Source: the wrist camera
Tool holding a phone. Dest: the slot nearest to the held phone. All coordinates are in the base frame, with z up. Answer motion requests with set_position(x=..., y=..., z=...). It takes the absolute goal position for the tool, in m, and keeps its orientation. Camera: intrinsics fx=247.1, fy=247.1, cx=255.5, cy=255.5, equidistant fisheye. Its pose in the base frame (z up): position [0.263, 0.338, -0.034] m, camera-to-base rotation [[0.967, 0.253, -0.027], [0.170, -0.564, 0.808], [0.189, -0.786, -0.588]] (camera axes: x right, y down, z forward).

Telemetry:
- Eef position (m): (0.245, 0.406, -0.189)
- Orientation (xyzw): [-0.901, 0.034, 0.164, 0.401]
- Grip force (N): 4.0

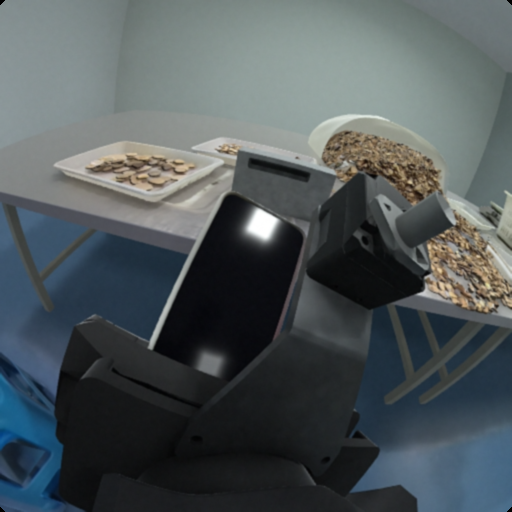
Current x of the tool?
0.245 m

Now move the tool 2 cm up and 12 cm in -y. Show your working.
Now at (0.245, 0.406, -0.189)
Move by (0.000, -0.120, 0.020)
x: 0.245 + 0.000 = 0.245
y: 0.406 - 0.120 = 0.286
z: -0.189 + 0.020 = -0.169
=> set_position(x=0.245, y=0.286, z=-0.169)

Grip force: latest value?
4.0 N
